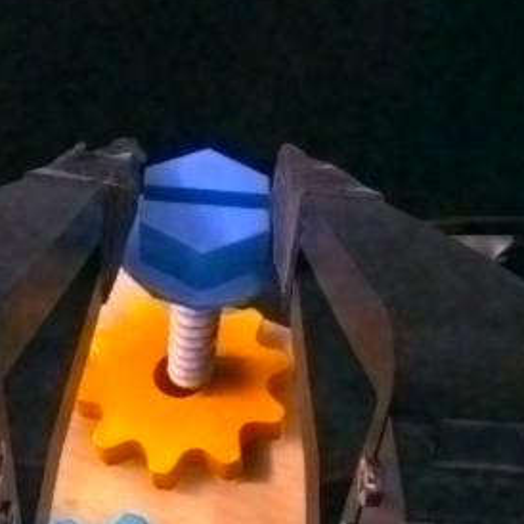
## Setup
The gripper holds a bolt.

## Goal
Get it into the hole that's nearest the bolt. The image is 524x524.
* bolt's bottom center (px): (190, 370)
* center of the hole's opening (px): (181, 373)
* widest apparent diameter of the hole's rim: 55 px
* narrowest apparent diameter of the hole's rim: 46 px
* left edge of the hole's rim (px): (153, 377)
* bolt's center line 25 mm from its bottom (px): (196, 307)
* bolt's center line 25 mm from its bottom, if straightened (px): (182, 307)
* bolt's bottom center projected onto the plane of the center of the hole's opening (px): (190, 372)
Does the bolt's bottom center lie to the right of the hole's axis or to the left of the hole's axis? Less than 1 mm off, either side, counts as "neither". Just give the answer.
right
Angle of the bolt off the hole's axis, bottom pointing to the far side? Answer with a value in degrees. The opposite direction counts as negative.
1
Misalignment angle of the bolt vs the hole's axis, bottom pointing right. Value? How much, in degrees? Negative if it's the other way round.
-7
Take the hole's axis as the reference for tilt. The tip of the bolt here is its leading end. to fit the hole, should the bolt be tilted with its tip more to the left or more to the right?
right
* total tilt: 7°
